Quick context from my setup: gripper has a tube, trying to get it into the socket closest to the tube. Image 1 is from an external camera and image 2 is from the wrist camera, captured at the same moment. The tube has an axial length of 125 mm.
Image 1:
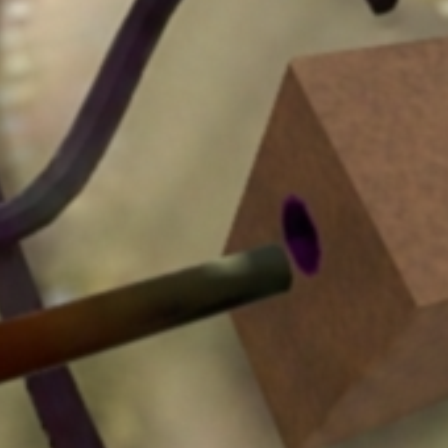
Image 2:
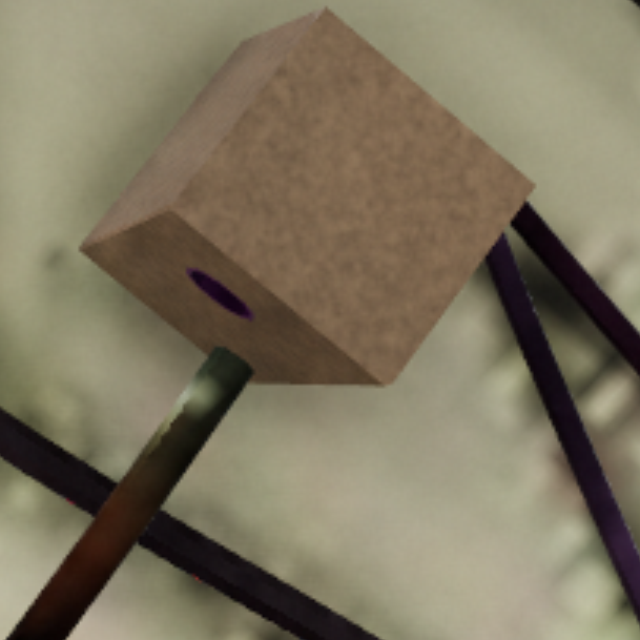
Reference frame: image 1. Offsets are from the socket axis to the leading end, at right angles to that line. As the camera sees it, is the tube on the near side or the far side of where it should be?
the near side
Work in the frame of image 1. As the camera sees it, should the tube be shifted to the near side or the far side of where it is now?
the far side
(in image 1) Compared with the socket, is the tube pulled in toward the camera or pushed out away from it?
Pulled in
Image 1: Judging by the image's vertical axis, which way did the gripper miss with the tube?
Down
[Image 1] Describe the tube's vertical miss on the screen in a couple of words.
Too far down
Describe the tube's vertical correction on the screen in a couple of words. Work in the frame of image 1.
Move it up
